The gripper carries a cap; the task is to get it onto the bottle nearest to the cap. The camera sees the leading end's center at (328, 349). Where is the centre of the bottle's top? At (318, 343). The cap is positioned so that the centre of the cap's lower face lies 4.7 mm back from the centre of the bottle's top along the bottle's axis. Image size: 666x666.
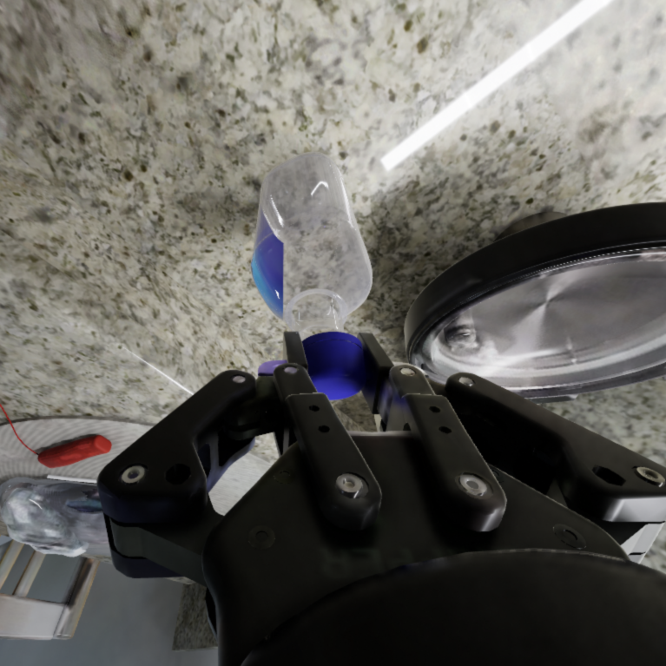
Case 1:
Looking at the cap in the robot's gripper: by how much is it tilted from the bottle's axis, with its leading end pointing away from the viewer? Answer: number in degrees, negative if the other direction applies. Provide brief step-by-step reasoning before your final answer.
Leading end at (328, 349)
10 mm back along its center line: (330, 368)
If it were straight, that would be at (330, 365)
The difference has a component of 3.5 px away from the viewer
At about 1.52 px/mm, that's 3.5 / 1.52 = 2.3 mm
Its rear end leans asin(2.3 / 10) = 13° that way, so its leading end points toward the viewer
Answer: -13
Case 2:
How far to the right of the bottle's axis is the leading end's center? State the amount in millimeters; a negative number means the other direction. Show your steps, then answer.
Leading end at (328, 349), bottle at (318, 343)
Gap along the axis ≈ 4.7 mm
Pushed straight on, it lands at (328, 342)
Its miss has a component of 9.4 px to the right
Scale that way ≈ 2.15 px/mm
Offset = 9.4 / 2.15 = 4.4 mm
Answer: +4.4
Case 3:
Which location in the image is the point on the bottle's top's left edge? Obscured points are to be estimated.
(291, 346)
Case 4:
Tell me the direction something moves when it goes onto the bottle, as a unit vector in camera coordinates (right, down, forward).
[0.02, -0.69, 0.73]
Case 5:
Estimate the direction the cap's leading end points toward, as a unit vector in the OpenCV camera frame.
[0.00, -0.84, 0.55]
